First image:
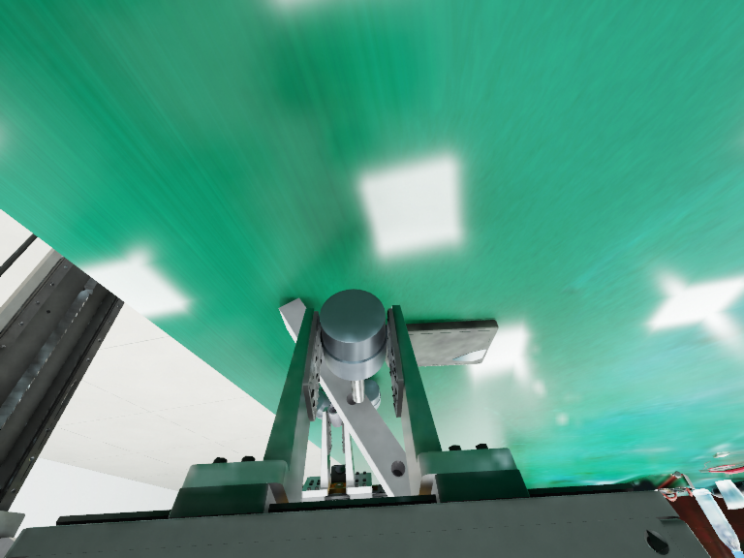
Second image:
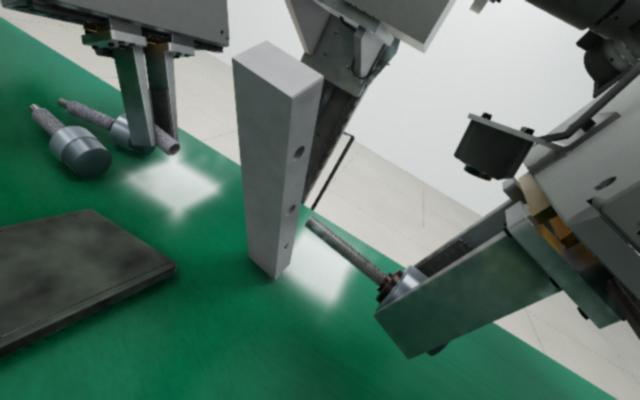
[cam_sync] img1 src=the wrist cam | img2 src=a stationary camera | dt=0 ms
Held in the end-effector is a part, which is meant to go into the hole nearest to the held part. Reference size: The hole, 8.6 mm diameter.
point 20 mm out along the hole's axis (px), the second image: (316, 230)
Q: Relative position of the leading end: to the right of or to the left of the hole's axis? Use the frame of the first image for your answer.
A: right
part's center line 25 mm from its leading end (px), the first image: (357, 380)
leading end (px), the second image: (309, 221)
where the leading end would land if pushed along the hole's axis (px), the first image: (359, 405)
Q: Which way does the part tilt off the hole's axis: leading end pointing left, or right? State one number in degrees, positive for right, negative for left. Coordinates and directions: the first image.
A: -1
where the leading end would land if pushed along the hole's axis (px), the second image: (289, 205)
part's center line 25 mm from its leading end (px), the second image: (343, 248)
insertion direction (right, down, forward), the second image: [-0.77, -0.58, 0.25]
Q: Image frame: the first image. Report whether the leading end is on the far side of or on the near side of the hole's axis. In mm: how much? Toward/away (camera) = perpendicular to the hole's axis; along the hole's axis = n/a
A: 5.6 mm to the near side
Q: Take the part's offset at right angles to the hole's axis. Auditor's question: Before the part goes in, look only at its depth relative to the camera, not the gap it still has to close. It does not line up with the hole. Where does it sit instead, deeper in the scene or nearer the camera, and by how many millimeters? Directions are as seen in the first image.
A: Nearer the camera, 5.6 mm
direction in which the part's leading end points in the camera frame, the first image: [0.00, 0.67, 0.75]
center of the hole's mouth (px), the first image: (352, 398)
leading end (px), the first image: (358, 396)
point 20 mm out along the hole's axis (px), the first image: (350, 386)
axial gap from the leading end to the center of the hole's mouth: 15.0 mm
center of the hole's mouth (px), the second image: (290, 210)
